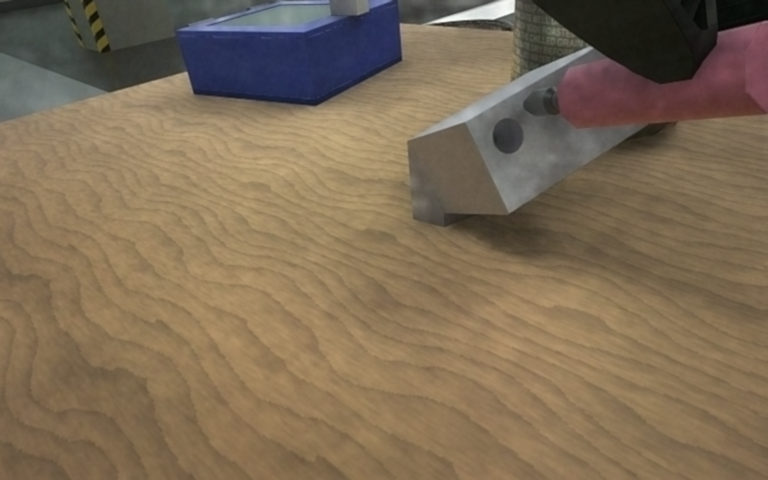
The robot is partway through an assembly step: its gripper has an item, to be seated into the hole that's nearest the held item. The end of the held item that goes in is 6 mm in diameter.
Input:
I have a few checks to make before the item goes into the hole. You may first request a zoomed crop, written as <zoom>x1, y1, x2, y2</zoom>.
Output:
<zoom>460, 30, 650, 220</zoom>
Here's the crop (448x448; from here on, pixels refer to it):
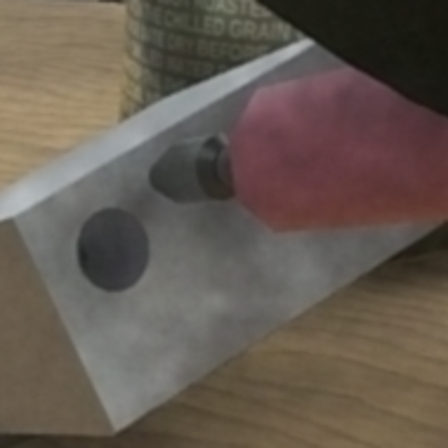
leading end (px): (160, 176)
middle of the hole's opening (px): (113, 250)
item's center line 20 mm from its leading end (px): (304, 154)
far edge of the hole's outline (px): (148, 240)
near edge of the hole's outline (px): (77, 260)
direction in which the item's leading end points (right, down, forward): [-0.35, -0.14, 0.93]
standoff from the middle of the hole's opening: 1 mm
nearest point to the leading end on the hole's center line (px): (119, 248)
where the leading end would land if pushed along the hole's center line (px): (154, 178)
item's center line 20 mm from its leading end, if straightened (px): (298, 133)
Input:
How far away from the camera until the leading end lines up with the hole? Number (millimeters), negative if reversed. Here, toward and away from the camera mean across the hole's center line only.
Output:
-6
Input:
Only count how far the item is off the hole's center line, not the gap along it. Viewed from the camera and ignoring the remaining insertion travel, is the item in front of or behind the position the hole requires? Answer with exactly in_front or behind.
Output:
behind
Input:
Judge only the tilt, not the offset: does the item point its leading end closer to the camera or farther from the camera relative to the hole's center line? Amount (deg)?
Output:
1 degree closer
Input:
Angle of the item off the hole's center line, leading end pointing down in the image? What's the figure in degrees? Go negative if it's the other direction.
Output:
-5
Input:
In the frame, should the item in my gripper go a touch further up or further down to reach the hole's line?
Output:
down
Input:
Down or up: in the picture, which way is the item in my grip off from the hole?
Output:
up
